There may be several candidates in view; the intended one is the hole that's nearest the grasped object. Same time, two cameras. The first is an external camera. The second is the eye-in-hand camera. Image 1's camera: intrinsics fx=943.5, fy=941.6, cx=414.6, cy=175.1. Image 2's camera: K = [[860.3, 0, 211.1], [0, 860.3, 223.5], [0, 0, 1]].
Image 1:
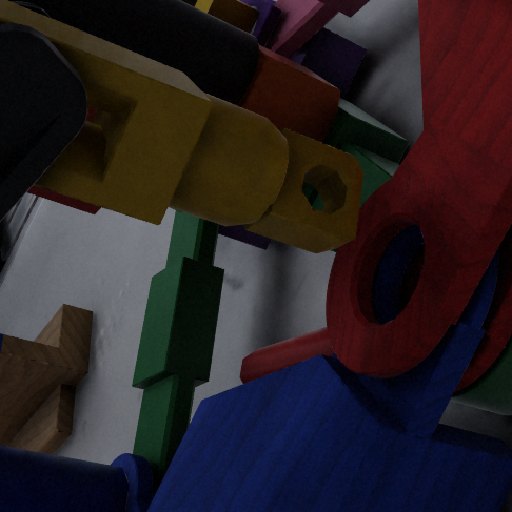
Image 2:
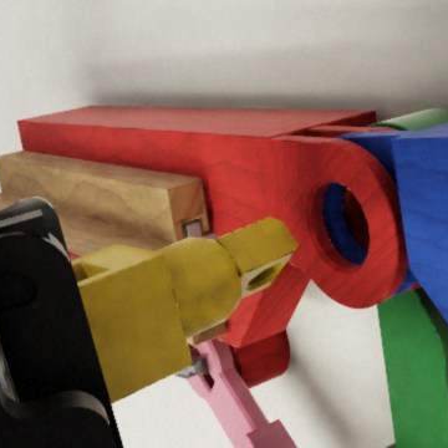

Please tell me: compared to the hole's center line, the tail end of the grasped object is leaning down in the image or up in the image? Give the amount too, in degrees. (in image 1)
down, 1°

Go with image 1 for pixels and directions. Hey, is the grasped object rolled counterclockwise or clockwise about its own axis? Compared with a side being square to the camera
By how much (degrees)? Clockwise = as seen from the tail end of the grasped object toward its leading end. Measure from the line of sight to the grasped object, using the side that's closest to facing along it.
counterclockwise, 27°

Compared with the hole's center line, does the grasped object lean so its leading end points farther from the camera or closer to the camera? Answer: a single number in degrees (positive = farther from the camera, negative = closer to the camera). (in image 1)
-4

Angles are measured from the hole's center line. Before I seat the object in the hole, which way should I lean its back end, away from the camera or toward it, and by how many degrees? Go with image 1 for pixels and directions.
Toward the camera, by 4 degrees.

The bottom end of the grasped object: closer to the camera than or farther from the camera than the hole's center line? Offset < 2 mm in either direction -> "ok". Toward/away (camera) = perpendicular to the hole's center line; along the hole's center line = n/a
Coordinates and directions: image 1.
ok

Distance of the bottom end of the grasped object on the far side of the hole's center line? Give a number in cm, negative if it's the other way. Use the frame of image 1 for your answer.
0.11
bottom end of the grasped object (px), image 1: (350, 210)
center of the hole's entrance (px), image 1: (385, 269)
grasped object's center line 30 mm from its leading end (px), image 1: (181, 147)
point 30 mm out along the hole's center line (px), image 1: (230, 213)
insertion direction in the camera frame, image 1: [0.77, 0.34, 0.54]
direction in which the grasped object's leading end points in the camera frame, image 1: [0.81, 0.33, 0.48]
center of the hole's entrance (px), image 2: (336, 226)
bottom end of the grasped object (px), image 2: (280, 247)
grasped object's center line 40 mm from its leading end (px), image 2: (114, 318)
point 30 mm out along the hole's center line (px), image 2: (214, 266)
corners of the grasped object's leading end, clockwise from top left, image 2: (282, 215), (302, 245), (279, 277), (260, 249)
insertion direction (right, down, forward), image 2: [0.84, -0.25, 0.48]
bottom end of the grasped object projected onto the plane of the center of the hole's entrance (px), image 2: (317, 235)
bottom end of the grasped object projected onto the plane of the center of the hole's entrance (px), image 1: (397, 228)
